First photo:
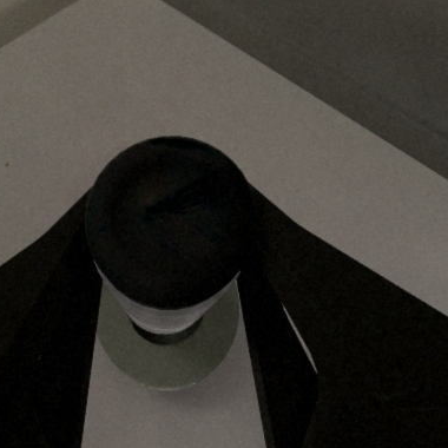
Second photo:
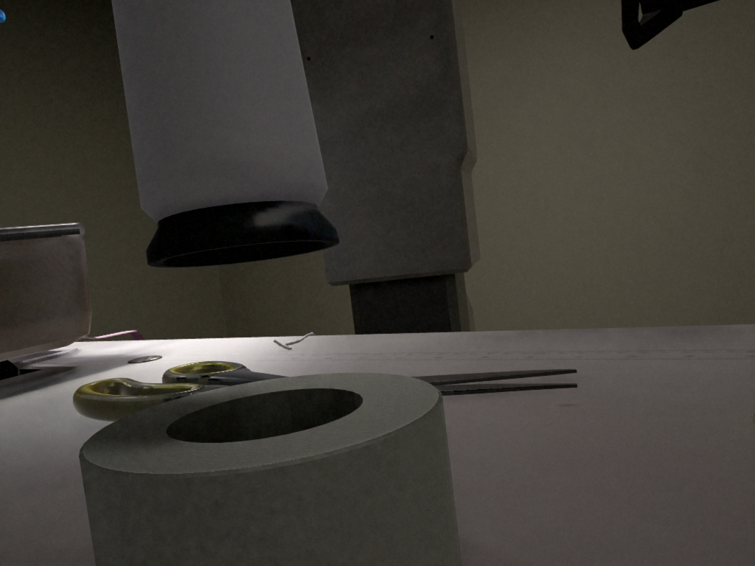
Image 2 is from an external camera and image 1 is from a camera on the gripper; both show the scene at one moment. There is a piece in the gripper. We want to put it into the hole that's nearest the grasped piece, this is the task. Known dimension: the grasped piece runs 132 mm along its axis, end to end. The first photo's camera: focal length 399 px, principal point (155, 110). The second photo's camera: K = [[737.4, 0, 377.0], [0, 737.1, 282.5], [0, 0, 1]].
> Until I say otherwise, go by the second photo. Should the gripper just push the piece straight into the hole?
Not yet. Swing the piece's top 6.5 degrees toward the camera, pivoting on its bottom. Then push it straight in.
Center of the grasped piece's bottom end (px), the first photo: (164, 285)
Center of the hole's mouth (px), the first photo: (165, 300)
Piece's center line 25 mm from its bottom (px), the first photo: (162, 278)
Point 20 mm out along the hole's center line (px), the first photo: (165, 292)
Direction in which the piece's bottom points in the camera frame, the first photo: [0.05, 0.49, 0.87]
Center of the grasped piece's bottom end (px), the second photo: (246, 254)
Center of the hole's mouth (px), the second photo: (266, 412)
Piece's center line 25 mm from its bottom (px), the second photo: (232, 147)
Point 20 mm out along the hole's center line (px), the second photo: (255, 328)
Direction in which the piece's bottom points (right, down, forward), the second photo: [0.13, 0.99, -0.04]
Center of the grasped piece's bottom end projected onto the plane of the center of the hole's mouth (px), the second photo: (267, 412)
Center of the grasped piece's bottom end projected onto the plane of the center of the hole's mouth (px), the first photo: (165, 300)

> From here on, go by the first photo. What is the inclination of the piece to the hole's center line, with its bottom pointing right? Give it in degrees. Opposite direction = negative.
+0.8

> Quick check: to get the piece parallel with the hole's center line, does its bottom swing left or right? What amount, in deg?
Left, 0.8 degrees
